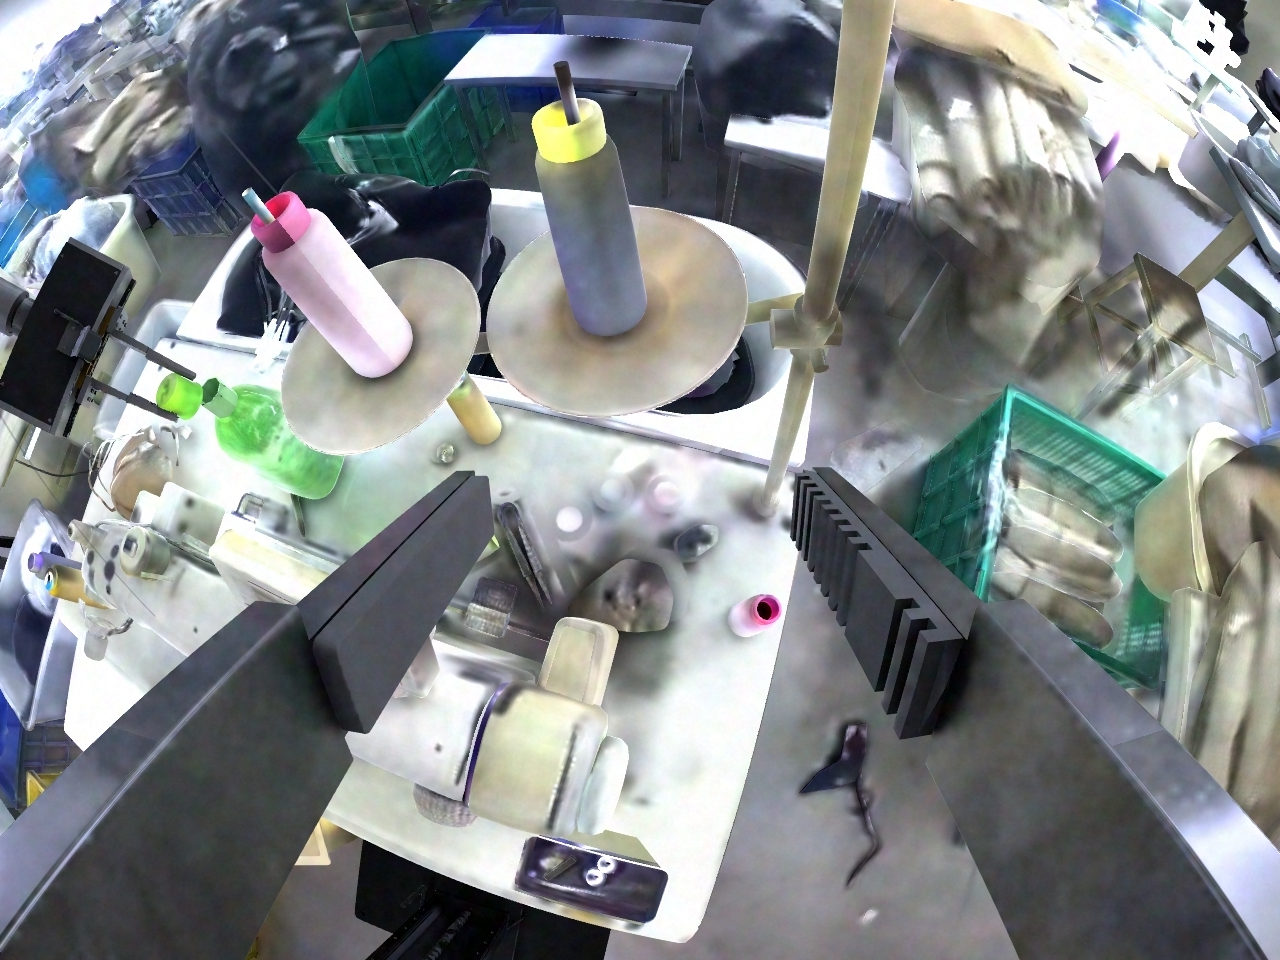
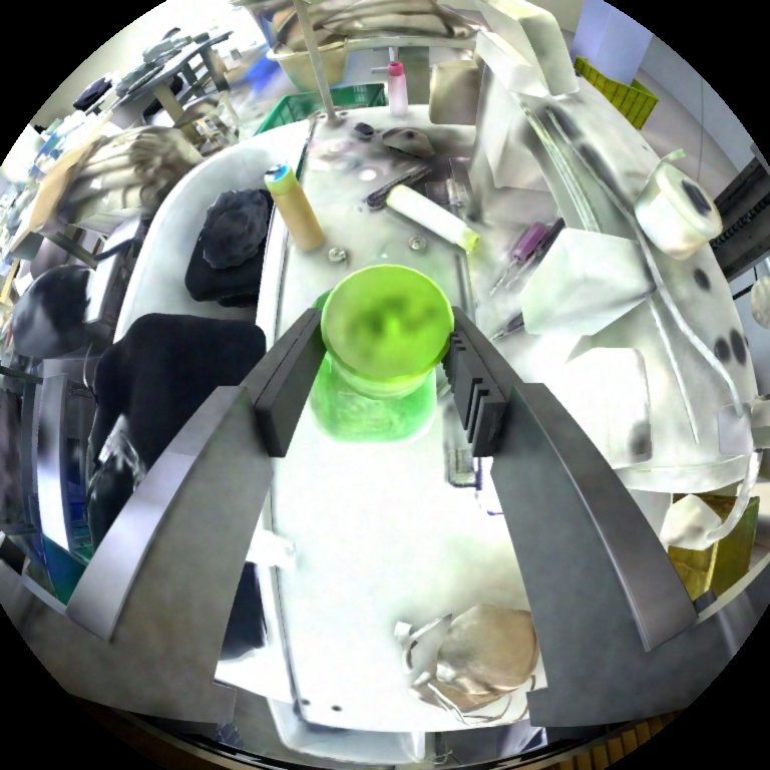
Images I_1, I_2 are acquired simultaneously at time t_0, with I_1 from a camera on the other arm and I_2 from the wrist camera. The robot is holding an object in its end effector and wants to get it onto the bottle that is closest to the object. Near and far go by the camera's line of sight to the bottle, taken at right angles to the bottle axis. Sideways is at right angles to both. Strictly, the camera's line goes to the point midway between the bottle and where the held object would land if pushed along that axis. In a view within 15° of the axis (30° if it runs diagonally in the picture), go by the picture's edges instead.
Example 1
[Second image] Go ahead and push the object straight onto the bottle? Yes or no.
No. Swing the object's back end 3° left and 2° farther from the camera, pivoting on its leading end. Move the object 9 mm left and 20 mm farther from the camera. Then guide it straight on.
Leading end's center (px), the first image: (190, 401)
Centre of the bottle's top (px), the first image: (209, 390)
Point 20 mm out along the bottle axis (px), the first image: (196, 381)
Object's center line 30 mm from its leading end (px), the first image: (169, 389)
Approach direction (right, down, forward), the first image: [0.02, 0.32, 0.95]
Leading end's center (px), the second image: (383, 348)
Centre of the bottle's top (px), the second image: (342, 317)
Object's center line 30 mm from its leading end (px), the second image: (380, 315)
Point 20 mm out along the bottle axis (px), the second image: (329, 293)
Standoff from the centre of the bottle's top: 4 mm
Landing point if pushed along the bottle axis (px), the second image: (384, 351)
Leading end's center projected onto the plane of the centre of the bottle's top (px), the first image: (193, 403)

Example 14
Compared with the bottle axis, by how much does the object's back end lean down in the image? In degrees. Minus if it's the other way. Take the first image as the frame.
4

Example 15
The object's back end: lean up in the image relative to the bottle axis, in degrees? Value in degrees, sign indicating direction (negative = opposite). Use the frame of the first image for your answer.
-4
